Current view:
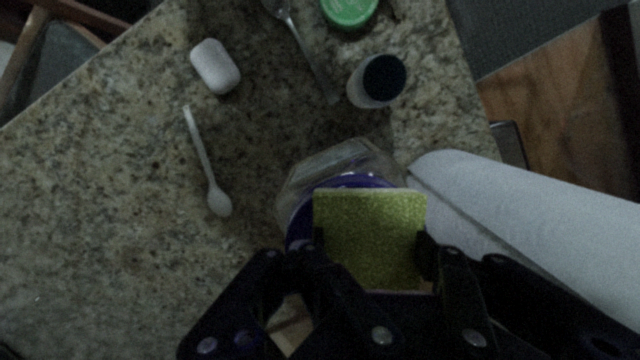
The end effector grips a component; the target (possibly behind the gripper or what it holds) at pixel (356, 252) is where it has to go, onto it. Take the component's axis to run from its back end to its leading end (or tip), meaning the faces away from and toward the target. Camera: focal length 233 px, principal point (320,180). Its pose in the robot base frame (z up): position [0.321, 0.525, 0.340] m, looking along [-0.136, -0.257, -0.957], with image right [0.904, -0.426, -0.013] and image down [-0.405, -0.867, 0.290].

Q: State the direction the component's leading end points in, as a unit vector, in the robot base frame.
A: [-0.04, -0.08, -1.00]
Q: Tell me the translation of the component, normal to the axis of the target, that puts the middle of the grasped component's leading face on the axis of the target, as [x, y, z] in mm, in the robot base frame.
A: [-1.0, 1.1, 0.0]
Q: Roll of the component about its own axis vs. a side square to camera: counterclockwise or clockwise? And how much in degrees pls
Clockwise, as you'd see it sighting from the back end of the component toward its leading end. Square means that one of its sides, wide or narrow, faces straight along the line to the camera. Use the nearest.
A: Clockwise, 16°
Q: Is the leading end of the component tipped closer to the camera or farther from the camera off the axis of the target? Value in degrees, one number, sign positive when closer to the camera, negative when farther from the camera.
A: -5
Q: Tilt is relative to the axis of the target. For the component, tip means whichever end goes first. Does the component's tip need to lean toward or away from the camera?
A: It needs to lean toward the camera.
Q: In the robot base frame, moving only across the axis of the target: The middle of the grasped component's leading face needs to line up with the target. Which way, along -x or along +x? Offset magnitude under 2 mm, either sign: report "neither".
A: neither
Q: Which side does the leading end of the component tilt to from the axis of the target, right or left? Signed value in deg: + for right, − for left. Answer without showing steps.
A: -1
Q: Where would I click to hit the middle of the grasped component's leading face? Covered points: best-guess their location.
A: (360,263)
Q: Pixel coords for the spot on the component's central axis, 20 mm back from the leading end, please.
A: (365,279)
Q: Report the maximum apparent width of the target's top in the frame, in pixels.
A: 144 px
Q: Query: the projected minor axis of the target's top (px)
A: 124 px
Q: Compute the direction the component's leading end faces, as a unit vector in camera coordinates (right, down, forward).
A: [0.01, -0.20, 0.98]
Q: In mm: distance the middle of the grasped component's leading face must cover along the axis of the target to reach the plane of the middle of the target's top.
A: 12.8 mm
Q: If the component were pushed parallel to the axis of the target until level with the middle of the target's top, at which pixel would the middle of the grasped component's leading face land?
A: (358,252)
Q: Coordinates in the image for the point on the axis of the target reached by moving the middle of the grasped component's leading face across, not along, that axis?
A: (358,262)
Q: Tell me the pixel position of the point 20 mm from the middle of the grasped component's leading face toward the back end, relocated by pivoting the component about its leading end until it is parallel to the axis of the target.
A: (365,282)
